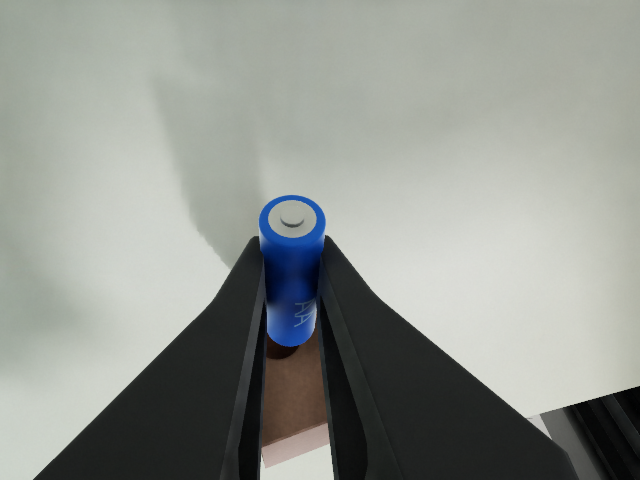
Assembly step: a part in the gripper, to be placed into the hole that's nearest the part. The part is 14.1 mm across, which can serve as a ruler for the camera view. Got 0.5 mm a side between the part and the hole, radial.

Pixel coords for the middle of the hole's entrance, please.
(277, 336)

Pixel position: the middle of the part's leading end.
(290, 325)

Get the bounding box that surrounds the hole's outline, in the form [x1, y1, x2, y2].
[253, 314, 301, 359]

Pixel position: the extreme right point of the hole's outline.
(301, 335)

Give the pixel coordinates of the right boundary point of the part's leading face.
(314, 324)

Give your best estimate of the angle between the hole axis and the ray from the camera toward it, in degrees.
23°

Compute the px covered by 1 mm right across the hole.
3.2

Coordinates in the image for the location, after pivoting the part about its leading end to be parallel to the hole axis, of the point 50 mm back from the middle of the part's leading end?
(292, 222)

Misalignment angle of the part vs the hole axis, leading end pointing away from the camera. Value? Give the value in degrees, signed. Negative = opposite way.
-2

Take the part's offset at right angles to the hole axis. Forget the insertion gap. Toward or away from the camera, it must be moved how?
Away from the camera

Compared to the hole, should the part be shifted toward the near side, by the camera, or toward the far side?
Toward the far side, 2.1 mm.

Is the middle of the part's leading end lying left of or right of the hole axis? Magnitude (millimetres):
right, 4.0 mm

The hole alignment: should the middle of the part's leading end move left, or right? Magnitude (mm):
left, 4.0 mm
